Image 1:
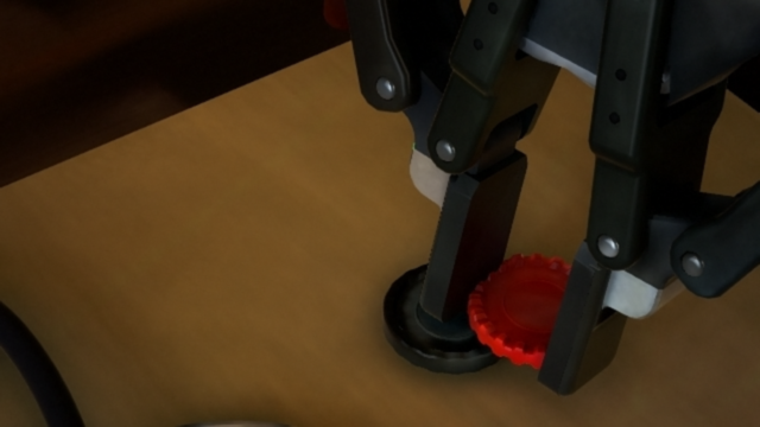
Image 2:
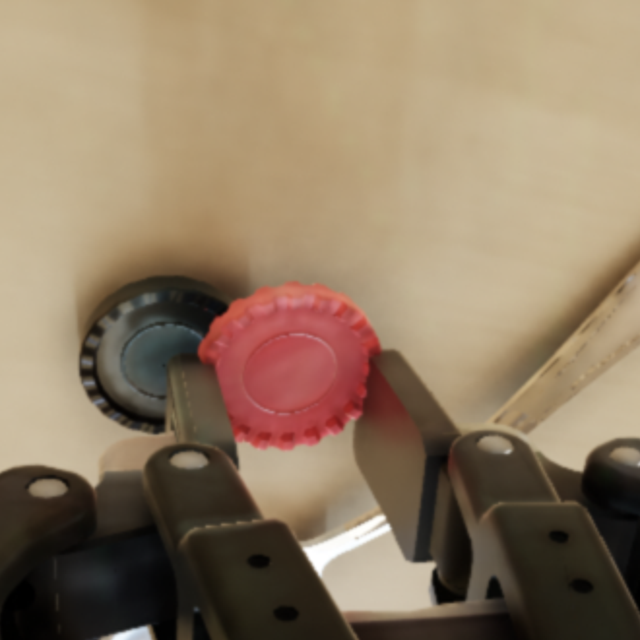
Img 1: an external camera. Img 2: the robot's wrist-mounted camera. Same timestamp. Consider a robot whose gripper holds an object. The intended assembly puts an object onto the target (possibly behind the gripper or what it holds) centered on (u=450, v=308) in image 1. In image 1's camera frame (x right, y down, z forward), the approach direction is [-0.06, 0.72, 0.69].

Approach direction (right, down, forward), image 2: [-0.04, -0.51, 0.86]
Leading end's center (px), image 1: (536, 317)
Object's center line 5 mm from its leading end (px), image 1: (539, 302)
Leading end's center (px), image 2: (286, 360)
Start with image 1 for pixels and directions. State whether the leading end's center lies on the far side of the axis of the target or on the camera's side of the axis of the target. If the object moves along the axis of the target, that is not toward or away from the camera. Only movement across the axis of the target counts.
Camera's side
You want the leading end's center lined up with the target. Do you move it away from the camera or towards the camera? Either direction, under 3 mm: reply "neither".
Away
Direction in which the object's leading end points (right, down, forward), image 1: [-0.07, 0.72, 0.69]
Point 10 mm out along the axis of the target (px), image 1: (454, 279)
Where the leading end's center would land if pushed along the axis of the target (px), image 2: (279, 337)
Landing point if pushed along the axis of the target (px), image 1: (532, 339)
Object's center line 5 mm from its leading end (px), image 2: (292, 377)
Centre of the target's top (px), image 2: (167, 366)
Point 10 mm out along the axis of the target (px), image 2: (172, 399)
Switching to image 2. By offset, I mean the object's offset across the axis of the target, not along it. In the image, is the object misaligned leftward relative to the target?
No
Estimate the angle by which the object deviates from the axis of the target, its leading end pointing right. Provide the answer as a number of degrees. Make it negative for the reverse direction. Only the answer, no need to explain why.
-1
